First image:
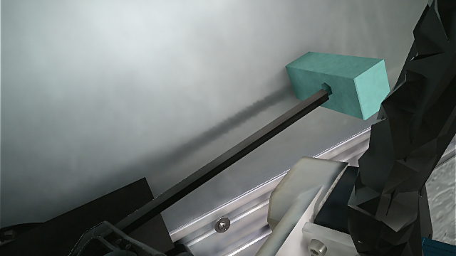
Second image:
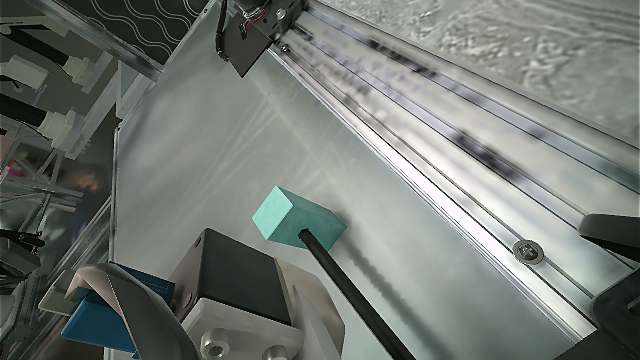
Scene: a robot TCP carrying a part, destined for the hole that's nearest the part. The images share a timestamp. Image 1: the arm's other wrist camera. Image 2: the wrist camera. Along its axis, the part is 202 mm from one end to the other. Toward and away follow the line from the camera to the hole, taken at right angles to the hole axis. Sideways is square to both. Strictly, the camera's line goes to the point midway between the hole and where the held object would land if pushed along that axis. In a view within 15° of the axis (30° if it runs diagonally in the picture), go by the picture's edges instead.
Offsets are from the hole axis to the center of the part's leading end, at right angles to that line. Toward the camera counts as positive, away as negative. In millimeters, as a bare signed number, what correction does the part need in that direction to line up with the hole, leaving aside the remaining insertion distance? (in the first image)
-2
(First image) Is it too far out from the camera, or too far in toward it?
Too far in toward the camera, 2 mm.
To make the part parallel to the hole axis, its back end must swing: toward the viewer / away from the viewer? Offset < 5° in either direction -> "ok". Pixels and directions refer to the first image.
ok
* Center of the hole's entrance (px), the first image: [326, 89]
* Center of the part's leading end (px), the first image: [324, 94]
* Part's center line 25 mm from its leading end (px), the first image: [293, 115]
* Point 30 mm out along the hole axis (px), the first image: [289, 113]
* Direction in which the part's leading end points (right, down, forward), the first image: [0.82, -0.52, 0.25]
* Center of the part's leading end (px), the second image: [306, 236]
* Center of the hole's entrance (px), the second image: [303, 233]
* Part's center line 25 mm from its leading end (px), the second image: [327, 263]
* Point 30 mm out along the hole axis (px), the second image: [329, 265]
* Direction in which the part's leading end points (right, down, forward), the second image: [-0.55, -0.50, 0.67]
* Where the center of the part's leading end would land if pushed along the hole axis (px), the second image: [302, 231]
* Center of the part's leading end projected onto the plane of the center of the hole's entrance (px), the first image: [329, 91]
